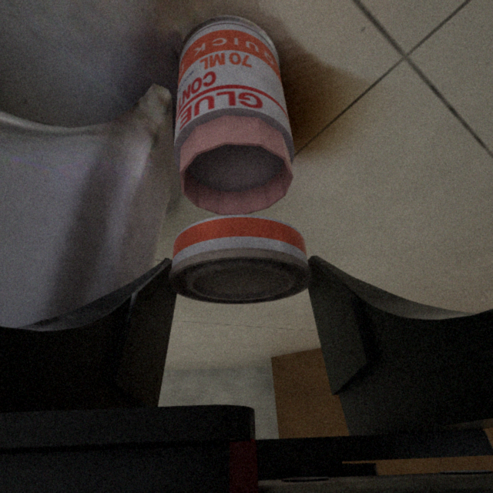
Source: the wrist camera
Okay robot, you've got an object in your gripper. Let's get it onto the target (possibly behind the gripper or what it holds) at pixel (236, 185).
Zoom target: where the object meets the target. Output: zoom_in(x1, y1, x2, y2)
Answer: zoom_in(110, 90, 330, 310)
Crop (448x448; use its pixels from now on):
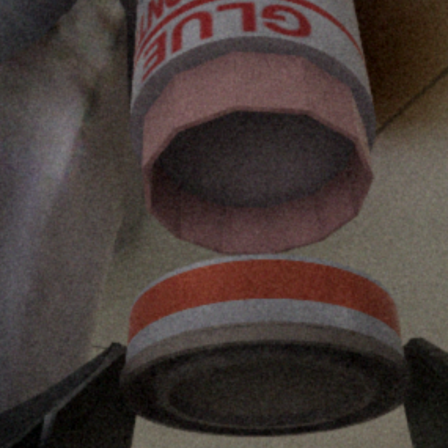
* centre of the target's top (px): (258, 193)
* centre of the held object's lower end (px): (265, 325)
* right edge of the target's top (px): (372, 186)
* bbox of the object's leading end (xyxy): [130, 253, 397, 372]
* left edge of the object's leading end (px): (132, 330)
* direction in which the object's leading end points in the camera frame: [-0.04, -0.90, 0.44]
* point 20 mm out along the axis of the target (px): (262, 257)
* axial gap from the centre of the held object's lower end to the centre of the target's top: 34 mm
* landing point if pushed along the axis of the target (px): (258, 219)
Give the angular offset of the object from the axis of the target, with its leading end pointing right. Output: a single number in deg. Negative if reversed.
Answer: 2
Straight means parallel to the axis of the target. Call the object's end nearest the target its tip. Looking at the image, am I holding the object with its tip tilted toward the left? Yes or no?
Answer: No
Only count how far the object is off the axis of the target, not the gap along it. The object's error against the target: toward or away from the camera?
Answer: Away
